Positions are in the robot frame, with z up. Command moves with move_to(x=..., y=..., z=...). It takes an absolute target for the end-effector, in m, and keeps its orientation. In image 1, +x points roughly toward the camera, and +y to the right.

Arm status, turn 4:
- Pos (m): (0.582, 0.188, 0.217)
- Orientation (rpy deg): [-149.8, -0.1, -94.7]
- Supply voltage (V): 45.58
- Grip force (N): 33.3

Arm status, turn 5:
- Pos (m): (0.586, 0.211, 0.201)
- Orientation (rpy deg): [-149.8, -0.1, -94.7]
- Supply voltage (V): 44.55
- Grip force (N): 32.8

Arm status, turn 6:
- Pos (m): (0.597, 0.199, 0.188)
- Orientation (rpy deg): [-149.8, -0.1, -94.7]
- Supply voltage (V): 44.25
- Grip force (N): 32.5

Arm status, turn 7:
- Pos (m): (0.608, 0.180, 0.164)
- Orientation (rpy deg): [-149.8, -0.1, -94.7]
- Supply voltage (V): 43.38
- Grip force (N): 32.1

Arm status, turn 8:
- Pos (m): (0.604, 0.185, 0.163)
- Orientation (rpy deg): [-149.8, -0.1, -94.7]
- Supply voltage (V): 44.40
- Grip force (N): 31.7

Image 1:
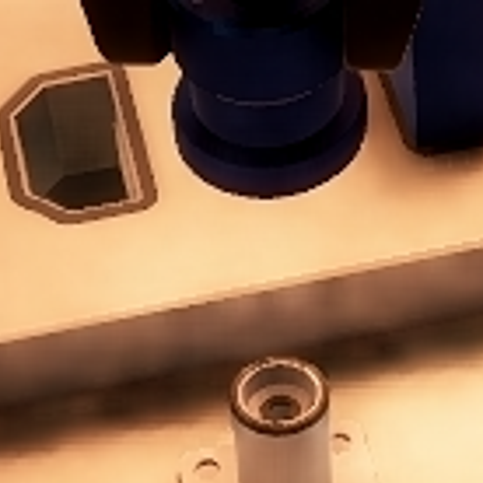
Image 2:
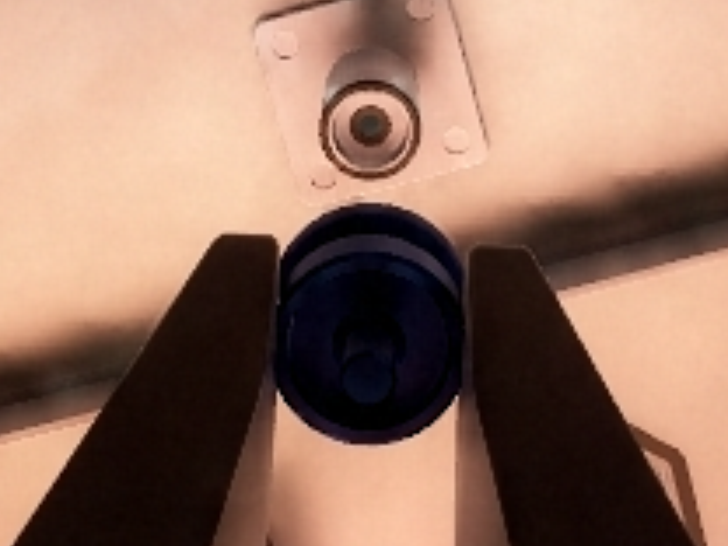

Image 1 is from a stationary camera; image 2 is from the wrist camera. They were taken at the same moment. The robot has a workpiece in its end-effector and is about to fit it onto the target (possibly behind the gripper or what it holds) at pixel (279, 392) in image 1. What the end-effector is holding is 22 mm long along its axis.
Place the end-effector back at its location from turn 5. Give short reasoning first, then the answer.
Now at (0.604, 0.185, 0.163)
Move by (-0.018, 0.026, 0.038)
x: 0.604 - 0.018 = 0.586
y: 0.185 + 0.026 = 0.211
z: 0.163 + 0.038 = 0.201
So: move_to(x=0.586, y=0.211, z=0.201)
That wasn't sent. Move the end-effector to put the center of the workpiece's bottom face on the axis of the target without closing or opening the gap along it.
move_to(x=0.612, y=0.185, z=0.163)
